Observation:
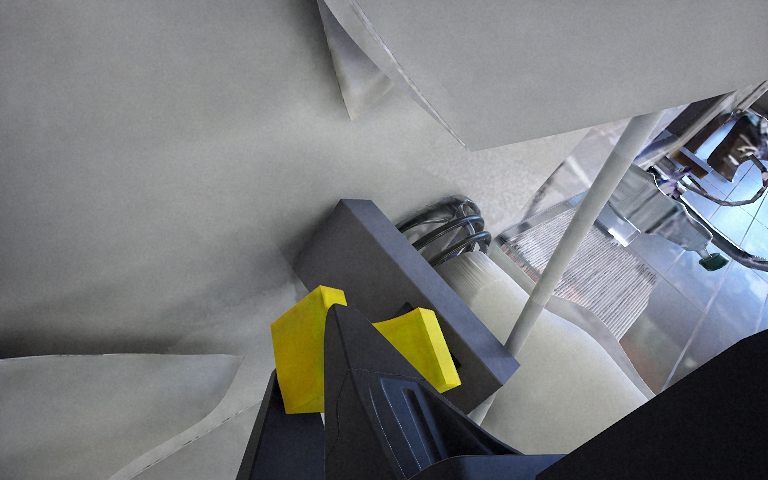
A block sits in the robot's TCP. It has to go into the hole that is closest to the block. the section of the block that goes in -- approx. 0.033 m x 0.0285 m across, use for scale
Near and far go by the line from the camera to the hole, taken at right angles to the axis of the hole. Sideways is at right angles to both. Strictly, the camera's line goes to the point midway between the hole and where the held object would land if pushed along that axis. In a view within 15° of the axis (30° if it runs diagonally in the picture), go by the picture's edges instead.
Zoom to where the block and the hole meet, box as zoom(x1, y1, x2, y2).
zoom(230, 150, 560, 480)
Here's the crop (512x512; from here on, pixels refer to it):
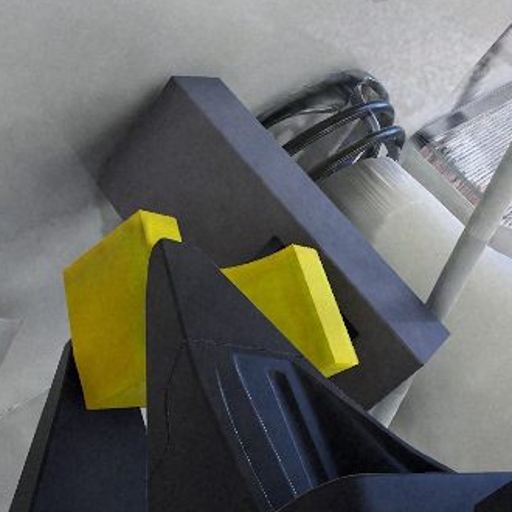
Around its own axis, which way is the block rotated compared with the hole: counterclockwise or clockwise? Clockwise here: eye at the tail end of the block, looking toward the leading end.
clockwise
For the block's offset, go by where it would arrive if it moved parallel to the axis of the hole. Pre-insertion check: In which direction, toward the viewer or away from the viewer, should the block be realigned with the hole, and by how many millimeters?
Away from the viewer, 12 mm
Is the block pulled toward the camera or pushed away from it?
pulled
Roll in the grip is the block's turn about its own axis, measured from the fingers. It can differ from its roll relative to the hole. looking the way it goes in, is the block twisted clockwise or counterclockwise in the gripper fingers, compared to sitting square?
clockwise
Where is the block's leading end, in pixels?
[296, 325]
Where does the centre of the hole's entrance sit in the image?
[280, 315]
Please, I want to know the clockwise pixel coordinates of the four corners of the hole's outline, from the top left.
[273, 231], [359, 333], [287, 398], [211, 299]
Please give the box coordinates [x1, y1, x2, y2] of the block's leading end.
[243, 246, 359, 406]
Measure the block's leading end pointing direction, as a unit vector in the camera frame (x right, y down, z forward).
[0.68, 0.25, 0.69]
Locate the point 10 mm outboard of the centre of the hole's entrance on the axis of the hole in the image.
[263, 325]
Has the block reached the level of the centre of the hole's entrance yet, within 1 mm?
no
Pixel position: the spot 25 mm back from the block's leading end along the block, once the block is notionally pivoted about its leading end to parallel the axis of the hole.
[247, 356]
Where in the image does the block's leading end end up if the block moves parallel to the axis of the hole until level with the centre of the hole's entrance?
[319, 310]
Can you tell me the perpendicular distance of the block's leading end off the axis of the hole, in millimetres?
13
